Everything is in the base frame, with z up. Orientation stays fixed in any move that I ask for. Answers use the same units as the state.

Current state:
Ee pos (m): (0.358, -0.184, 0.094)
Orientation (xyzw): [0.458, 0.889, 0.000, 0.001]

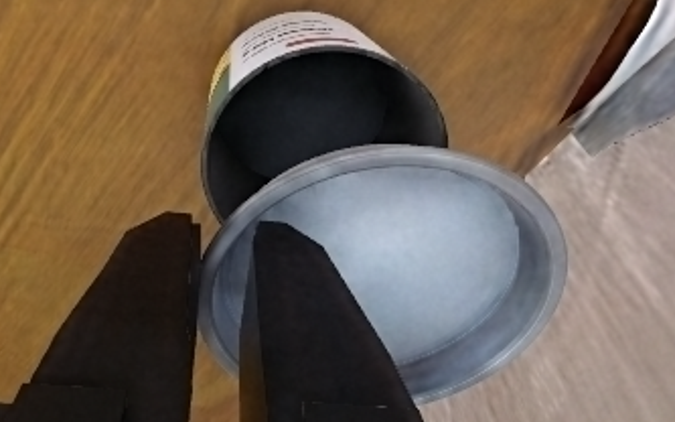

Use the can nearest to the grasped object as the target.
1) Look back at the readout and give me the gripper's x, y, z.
(0.358, -0.184, 0.094)

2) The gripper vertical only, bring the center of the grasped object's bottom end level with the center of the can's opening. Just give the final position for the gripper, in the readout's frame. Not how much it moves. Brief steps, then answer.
Now at (0.358, -0.184, 0.094)
Move by (0.000, 0.000, -0.036)
x: 0.358 + 0.000 = 0.358
y: -0.184 + 0.000 = -0.184
z: 0.094 - 0.036 = 0.058
=> (0.358, -0.184, 0.058)

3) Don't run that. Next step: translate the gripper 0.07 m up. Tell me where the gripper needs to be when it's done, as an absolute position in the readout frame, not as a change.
(0.358, -0.184, 0.164)
